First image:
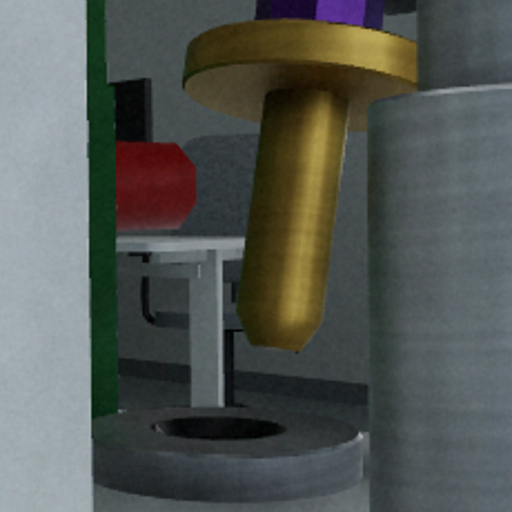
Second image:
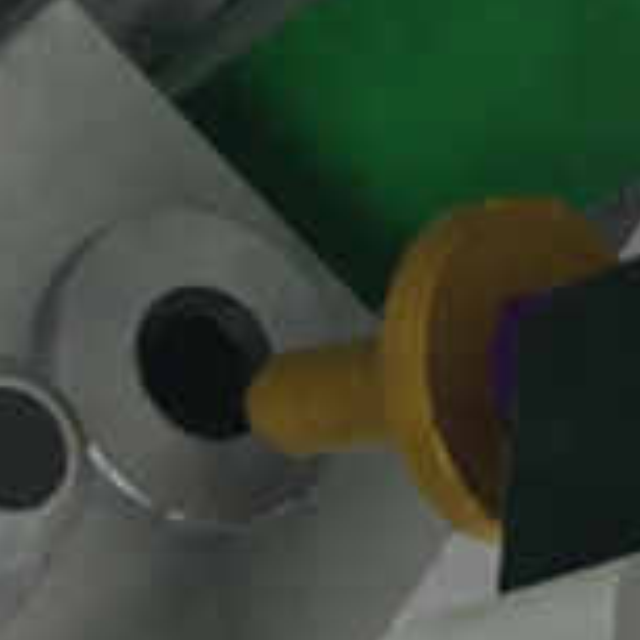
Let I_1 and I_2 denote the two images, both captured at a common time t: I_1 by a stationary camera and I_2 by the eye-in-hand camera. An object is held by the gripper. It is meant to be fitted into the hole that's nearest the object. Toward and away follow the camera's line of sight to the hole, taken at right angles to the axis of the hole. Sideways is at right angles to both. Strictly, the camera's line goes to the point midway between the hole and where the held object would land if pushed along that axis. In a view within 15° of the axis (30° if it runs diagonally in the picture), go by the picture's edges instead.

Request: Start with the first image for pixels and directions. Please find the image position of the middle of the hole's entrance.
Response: (217, 427)
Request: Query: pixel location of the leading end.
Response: (274, 349)
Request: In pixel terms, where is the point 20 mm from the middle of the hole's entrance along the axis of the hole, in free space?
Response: (215, 215)
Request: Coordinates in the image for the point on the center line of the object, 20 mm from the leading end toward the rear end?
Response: (301, 141)
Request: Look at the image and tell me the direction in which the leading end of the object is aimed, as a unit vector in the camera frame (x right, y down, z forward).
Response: [-0.15, 0.98, -0.10]
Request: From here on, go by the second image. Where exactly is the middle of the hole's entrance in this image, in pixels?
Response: (207, 362)
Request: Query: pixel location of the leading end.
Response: (268, 405)
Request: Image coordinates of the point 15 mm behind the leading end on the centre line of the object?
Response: (410, 387)
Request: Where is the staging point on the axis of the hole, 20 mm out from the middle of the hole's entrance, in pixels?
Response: (350, 291)
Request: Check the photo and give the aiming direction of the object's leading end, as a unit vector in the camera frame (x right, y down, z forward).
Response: [-0.76, 0.09, 0.65]
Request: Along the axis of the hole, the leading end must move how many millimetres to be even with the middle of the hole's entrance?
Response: 7.4 mm
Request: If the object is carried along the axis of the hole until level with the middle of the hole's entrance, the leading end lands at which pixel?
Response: (217, 429)
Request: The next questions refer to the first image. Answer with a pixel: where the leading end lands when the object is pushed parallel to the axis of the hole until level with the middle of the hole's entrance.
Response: (275, 427)
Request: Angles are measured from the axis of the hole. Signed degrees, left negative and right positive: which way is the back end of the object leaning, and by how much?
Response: +8°
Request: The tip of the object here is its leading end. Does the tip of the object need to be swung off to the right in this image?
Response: Yes.
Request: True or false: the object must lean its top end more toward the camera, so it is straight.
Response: True
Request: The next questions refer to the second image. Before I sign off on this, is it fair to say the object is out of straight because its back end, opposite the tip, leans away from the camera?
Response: Yes
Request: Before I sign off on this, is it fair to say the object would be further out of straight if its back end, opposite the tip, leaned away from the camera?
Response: Yes
